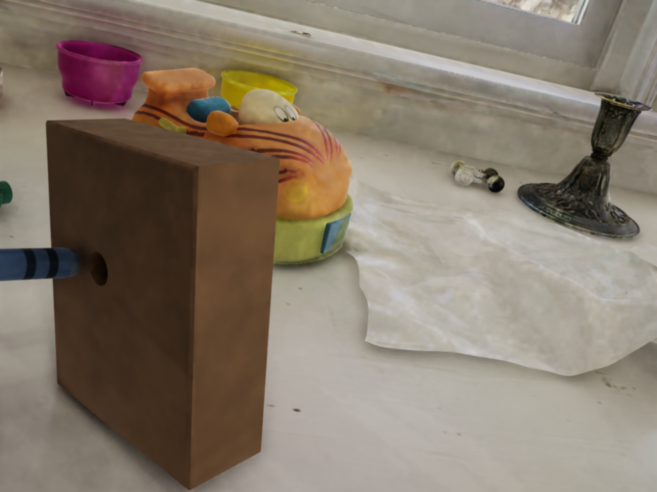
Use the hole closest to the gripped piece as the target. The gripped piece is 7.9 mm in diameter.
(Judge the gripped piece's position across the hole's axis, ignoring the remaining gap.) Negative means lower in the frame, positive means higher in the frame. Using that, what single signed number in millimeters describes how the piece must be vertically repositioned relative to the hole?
-3.0 mm
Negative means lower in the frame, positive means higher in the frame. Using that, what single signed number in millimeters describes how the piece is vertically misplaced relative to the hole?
+3.0 mm
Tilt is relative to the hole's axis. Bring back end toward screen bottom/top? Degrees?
Toward screen bottom, 8.6°
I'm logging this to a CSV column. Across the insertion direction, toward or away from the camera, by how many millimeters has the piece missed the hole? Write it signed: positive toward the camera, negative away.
-7.1
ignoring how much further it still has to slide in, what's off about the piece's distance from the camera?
it's too far
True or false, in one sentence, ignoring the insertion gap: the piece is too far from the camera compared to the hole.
True, it is too far from the camera.
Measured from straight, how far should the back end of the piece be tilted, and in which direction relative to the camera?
4.8°, away from the camera
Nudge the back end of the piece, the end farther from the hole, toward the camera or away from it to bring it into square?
Away from it
